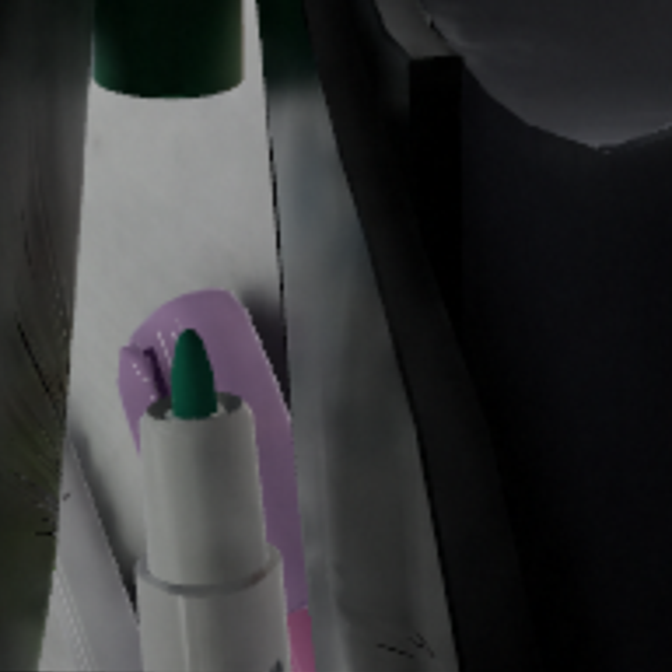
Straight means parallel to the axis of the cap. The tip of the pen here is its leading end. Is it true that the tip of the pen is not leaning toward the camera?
Yes
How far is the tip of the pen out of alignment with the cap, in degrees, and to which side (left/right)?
5 degrees, left
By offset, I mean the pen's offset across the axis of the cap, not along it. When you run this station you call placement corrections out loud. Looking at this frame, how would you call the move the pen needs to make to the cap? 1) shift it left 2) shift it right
1
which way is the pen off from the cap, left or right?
right
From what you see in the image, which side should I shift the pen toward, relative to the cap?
The left
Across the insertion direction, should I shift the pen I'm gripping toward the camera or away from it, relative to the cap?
I should shift it toward the camera.
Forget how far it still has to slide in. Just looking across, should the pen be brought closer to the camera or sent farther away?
closer
